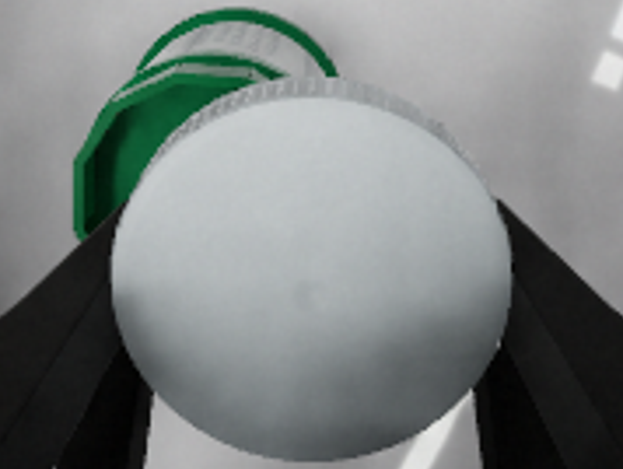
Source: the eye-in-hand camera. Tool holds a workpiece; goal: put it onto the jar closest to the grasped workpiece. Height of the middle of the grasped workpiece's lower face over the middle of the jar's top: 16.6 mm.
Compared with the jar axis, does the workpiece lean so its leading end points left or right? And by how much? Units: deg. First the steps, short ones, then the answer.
Leading end at [312, 262]
10 mm back along its center line: [311, 299]
If it were straight, that would be at [311, 301]
The difference has a component of 0.4 px left
At about 10.19 px/mm, that's 0.4 / 10.19 = 0.0 mm
Its back end leans asin(0.0 / 10) = 0° that way
Final answer: 0 degrees
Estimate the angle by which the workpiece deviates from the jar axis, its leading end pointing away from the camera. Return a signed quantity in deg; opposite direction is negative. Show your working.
Leading end at [312, 262]
10 mm back along its center line: [311, 299]
If it were straight, that would be at [311, 301]
The difference has a component of 1.7 px toward the camera
At about 9.17 px/mm, that's 1.7 / 9.17 = 0.2 mm
Its back end leans asin(0.2 / 10) = 1° that way, so its leading end points away from the camera
Final answer: 1
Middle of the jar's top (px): [205, 208]
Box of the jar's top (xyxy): [71, 73, 343, 331]
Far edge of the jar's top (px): [185, 330]
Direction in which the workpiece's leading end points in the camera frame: [0.01, -0.12, 0.99]
